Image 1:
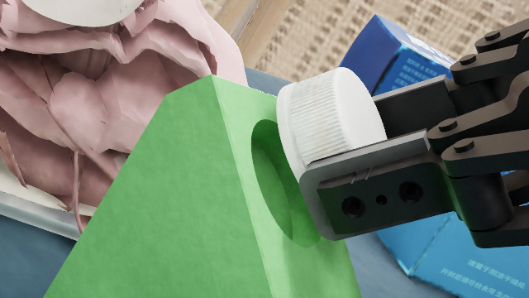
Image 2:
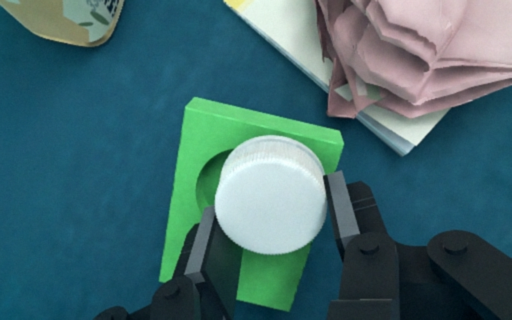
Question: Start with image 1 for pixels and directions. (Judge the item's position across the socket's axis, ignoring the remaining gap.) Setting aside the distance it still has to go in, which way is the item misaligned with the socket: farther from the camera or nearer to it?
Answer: Farther
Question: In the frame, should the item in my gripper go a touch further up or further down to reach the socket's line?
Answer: down
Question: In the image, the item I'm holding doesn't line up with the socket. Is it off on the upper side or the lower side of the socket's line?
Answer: upper
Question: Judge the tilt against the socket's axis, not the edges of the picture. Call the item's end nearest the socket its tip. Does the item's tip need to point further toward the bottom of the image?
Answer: Yes
